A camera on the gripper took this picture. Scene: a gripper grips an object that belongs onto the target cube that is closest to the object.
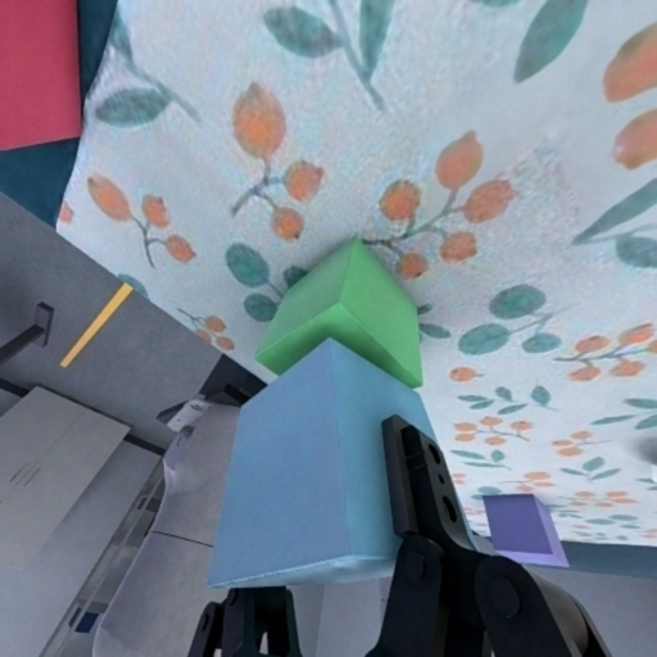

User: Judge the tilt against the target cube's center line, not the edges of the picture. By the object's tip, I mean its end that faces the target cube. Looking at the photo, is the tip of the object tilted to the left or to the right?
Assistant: To the left.
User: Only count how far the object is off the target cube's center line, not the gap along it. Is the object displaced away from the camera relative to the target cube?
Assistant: Yes
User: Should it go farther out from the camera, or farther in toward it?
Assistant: Farther in toward the camera, 7.2 mm.
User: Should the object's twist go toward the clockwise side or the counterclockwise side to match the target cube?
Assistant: clockwise
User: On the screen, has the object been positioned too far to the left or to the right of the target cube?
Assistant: It has been positioned too far to the right.
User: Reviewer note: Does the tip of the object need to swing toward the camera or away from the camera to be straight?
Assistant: The tip needs to swing 3° toward the camera.
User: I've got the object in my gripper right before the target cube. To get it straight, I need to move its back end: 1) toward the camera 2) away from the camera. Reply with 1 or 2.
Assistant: 2
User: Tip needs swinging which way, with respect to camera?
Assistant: Toward the camera.
